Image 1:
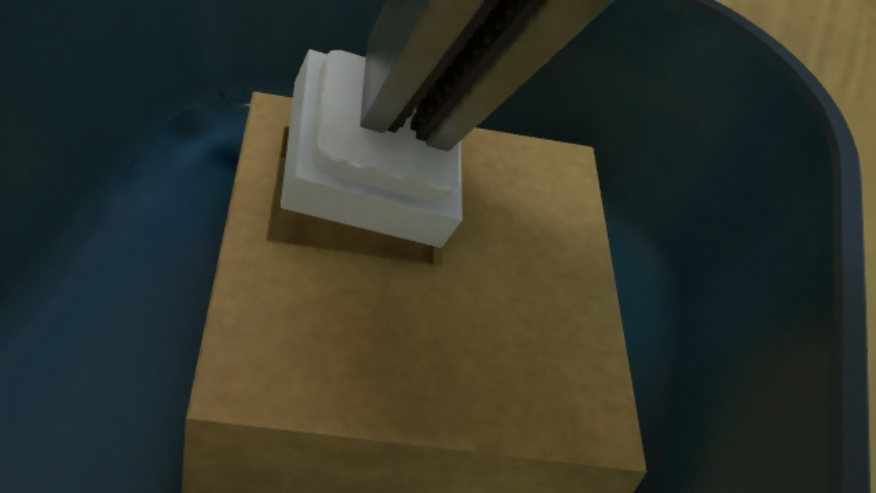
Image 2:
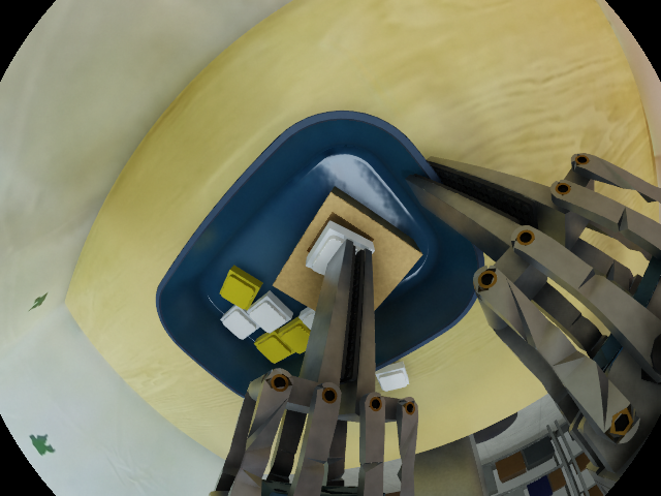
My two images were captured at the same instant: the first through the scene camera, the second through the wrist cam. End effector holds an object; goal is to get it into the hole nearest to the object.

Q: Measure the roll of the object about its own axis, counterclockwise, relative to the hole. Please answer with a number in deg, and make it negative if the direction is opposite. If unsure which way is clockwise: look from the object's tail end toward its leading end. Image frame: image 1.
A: 2
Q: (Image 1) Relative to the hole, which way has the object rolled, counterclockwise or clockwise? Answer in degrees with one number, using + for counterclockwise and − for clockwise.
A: 2
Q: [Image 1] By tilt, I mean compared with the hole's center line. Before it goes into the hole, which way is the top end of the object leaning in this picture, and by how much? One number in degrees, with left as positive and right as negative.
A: -12°
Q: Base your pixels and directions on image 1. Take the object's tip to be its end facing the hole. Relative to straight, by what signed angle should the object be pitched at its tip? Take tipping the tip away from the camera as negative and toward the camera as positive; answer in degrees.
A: +7°
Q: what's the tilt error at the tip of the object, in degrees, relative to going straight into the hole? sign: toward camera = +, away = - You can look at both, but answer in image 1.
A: -7°
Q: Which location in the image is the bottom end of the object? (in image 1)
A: [366, 163]
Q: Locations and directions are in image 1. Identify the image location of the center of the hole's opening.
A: [359, 192]
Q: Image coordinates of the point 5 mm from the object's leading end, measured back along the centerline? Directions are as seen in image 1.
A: [375, 147]
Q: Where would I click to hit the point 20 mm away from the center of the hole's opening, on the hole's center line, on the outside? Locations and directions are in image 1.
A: [376, 113]
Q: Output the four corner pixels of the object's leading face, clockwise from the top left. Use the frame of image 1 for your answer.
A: [294, 81], [441, 124], [441, 248], [279, 208]
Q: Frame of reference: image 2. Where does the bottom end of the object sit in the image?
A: [339, 249]
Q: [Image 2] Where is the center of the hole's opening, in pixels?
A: [339, 245]
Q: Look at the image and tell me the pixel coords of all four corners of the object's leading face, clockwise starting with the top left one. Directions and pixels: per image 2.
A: [329, 220], [373, 241], [347, 274], [306, 257]
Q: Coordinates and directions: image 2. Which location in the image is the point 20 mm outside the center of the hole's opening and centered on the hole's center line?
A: [337, 257]
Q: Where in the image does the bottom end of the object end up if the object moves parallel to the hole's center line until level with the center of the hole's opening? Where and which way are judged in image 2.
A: [339, 245]
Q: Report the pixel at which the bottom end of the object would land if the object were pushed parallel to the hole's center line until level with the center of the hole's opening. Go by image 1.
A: [360, 192]
